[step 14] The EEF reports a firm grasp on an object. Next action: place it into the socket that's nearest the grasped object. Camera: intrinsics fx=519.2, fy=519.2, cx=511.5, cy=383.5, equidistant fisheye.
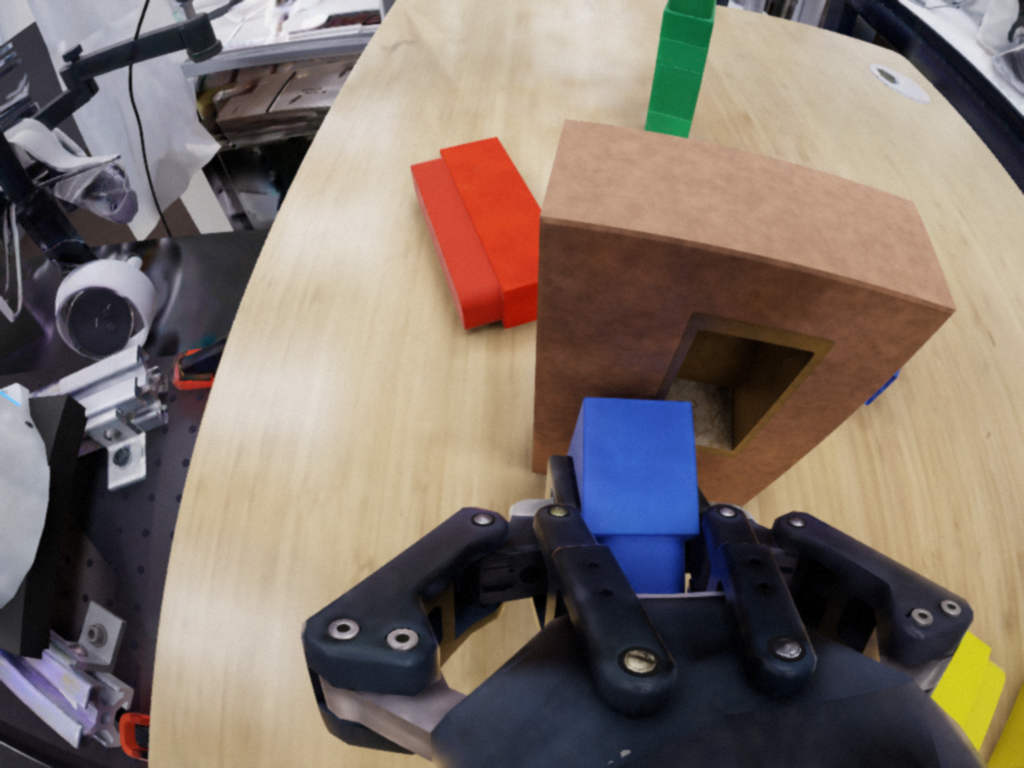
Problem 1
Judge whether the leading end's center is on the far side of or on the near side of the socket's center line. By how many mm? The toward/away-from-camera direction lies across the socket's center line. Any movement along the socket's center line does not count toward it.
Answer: Far side, 20 mm

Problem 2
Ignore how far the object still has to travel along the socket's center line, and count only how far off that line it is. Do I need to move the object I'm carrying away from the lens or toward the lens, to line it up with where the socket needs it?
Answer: I need to move it toward the lens.
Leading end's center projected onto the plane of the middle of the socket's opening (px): (620, 425)
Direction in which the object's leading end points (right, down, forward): [0.06, -0.90, 0.43]

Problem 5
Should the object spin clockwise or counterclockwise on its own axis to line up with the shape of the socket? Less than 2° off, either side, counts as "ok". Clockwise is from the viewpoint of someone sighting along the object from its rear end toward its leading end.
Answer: ok
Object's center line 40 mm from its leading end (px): (619, 557)
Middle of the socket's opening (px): (719, 401)
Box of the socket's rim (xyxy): [645, 328, 816, 450]
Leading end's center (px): (619, 437)

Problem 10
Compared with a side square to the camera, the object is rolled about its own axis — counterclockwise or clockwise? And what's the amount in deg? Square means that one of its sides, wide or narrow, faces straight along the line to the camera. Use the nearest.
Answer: Clockwise, 11°

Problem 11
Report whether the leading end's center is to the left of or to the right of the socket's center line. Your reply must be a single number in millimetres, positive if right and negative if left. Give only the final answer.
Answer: -31

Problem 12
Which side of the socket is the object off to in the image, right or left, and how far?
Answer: Left, 31 mm

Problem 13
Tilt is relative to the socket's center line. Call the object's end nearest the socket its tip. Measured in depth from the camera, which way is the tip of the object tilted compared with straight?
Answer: Toward the camera

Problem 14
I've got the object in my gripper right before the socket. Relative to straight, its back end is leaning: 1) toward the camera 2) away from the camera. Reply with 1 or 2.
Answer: 2
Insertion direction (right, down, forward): [0.20, -0.85, 0.48]

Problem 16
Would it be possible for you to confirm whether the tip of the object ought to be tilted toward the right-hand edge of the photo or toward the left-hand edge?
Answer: It ought to be tilted toward the right-hand edge.
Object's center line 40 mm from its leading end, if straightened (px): (602, 555)
